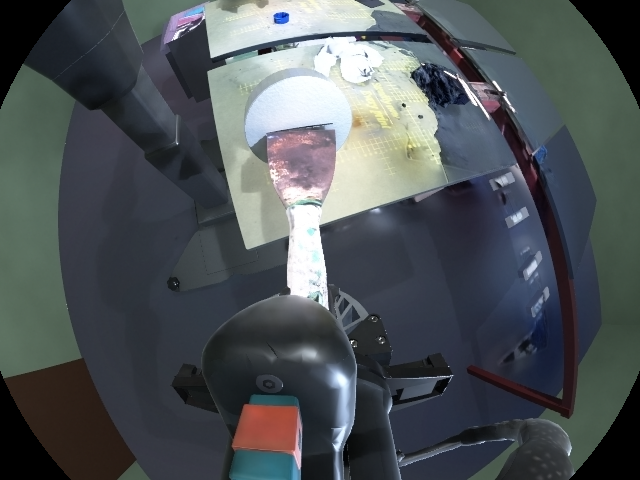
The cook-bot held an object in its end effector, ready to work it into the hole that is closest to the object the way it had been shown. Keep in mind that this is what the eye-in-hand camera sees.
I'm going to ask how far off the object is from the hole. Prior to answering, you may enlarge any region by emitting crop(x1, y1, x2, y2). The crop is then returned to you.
crop(190, 60, 480, 350)
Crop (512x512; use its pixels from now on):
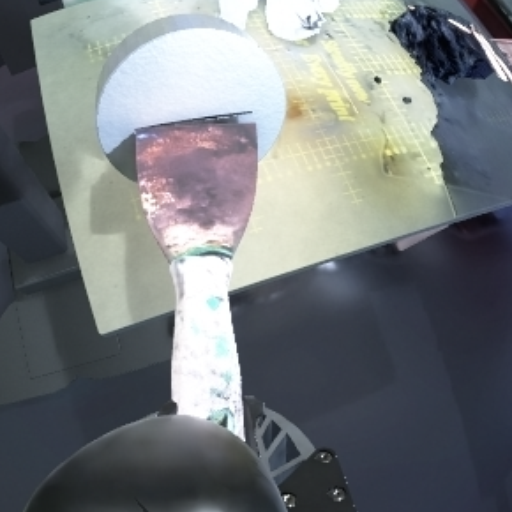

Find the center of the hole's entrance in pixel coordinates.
[194, 119]

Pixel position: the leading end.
[196, 125]

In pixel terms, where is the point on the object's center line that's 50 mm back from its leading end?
[197, 181]

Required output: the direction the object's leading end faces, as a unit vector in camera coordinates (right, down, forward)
[-0.07, -0.93, 0.35]

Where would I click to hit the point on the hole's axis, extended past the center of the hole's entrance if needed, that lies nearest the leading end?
[196, 124]

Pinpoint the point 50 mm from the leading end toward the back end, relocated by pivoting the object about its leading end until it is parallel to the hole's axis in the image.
[211, 167]

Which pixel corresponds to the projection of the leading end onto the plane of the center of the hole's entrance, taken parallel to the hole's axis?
[194, 120]

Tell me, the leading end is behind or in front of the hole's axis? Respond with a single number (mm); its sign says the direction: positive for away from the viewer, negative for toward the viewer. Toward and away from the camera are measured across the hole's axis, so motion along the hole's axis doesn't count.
0

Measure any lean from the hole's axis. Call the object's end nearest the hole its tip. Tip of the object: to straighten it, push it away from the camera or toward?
Away

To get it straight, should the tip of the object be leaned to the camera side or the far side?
Lean it 9° to the far side.

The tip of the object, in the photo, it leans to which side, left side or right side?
right

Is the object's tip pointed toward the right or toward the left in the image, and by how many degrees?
Toward the right, 12°

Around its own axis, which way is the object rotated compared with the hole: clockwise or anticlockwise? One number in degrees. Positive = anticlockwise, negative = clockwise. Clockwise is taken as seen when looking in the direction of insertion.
1
